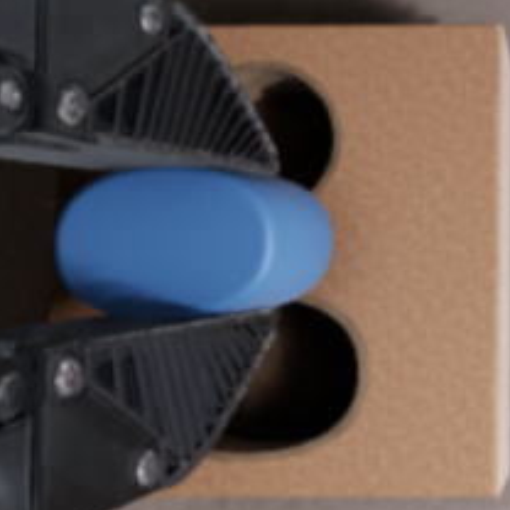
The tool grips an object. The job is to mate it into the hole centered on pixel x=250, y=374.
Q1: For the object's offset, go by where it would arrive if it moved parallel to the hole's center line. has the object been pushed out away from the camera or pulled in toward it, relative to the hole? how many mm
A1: pushed out away from the camera, 5.0 mm
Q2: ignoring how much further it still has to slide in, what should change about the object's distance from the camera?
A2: make it closer
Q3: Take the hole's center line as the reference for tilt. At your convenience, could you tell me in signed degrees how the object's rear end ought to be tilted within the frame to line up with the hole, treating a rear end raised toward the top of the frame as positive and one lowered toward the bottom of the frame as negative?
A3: +5°
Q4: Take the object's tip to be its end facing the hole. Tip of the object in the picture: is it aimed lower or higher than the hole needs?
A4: higher
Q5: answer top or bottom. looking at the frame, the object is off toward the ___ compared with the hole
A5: top
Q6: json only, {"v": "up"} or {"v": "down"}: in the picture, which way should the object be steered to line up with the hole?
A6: {"v": "down"}
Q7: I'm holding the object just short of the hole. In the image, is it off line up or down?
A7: up
